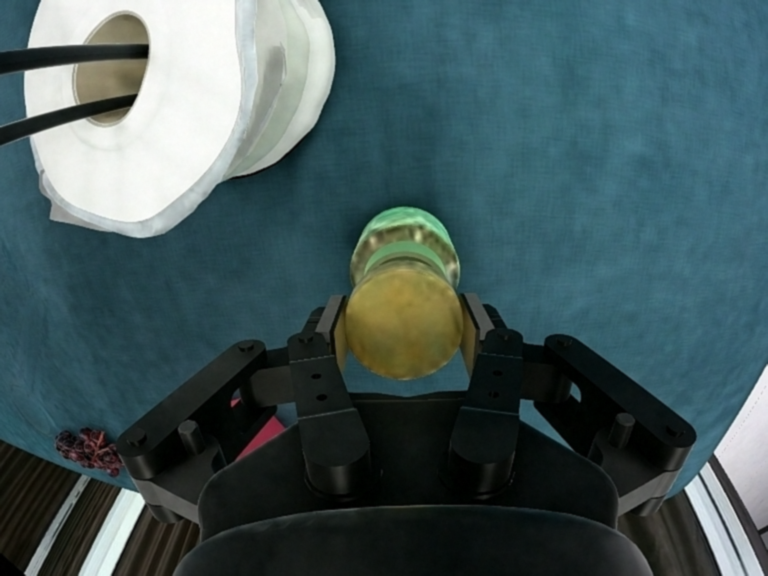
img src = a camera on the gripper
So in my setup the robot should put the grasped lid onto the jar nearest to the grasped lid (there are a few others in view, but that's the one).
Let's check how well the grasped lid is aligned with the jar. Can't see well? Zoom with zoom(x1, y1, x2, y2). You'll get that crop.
zoom(280, 190, 500, 410)
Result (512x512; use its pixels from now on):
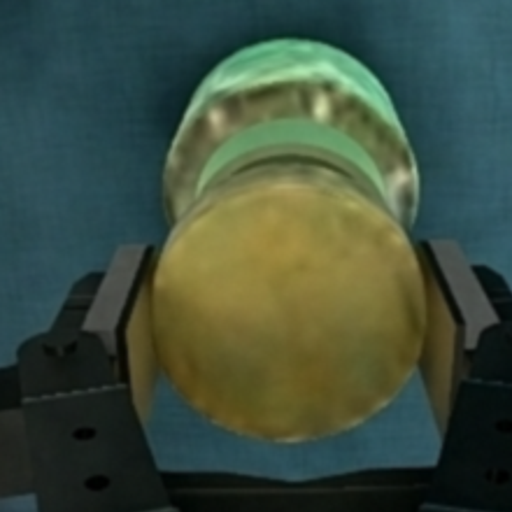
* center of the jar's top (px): (290, 235)
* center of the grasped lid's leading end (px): (287, 289)
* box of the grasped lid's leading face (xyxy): [158, 163, 416, 403]
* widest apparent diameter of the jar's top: 202 px
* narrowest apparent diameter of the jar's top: 176 px
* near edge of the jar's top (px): (291, 142)
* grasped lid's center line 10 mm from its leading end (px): (288, 311)
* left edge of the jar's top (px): (189, 234)
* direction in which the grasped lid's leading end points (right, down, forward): [0.04, -0.31, 0.95]
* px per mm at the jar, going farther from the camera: 4.2
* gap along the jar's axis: 26.5 mm
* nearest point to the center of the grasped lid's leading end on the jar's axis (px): (289, 305)
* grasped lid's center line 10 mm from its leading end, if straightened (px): (287, 320)
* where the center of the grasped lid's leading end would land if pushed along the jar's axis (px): (288, 221)
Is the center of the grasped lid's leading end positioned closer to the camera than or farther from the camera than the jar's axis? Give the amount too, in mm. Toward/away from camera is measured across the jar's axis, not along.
3.5 mm closer
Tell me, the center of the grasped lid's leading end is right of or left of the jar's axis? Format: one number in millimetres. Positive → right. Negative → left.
-0.4
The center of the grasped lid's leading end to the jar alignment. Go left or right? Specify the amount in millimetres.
0.4 mm right
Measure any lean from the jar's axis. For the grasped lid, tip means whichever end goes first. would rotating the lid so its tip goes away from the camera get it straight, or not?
no
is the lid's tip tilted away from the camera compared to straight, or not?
yes
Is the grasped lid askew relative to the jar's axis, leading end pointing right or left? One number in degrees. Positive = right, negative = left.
-0.8
